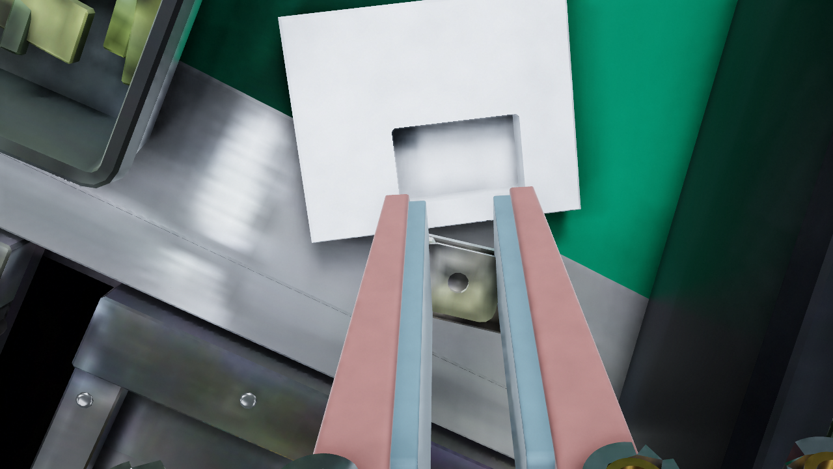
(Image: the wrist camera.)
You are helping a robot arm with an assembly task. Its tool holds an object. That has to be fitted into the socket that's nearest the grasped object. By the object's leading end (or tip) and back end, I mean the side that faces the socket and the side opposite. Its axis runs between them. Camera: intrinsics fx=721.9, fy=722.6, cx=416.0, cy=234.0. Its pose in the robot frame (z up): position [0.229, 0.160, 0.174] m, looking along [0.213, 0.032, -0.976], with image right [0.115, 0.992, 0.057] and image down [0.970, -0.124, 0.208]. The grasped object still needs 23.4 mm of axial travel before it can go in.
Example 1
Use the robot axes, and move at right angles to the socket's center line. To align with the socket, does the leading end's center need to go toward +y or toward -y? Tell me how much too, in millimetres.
6 mm +y

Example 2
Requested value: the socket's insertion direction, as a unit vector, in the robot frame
[0.00, 0.00, -1.00]

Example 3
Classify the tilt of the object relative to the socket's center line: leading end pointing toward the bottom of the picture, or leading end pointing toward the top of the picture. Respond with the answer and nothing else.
Down

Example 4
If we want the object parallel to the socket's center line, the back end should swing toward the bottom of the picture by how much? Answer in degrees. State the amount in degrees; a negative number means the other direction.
7

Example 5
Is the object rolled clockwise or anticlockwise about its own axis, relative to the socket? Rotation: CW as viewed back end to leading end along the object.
Clockwise

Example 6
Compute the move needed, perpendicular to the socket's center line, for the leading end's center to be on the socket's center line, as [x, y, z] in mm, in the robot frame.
[-20.4, 6.4, 0.0]

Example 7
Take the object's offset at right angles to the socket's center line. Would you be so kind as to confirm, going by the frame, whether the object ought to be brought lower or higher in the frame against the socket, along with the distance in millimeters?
Higher, 21 mm

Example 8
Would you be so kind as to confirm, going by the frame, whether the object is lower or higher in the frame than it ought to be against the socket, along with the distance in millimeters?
Lower, 21 mm

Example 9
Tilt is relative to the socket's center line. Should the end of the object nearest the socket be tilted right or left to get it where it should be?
left

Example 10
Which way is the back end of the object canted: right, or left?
It's canted left.

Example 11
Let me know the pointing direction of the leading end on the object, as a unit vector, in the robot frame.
[0.13, 0.10, -0.99]

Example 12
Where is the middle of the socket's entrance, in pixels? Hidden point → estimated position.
[459, 159]

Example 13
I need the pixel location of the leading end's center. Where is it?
[451, 278]

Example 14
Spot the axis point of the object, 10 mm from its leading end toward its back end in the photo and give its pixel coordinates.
[450, 286]

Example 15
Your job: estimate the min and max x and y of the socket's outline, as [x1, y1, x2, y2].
[391, 113, 525, 205]

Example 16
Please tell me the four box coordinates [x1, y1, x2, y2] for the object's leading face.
[378, 225, 526, 330]

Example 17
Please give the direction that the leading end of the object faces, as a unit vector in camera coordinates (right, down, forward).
[0.06, -0.09, 0.99]

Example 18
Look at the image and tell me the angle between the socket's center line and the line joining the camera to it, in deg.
9

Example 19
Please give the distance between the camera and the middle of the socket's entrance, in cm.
16.3 cm

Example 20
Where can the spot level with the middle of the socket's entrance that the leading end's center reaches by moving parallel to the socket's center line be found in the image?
[440, 251]
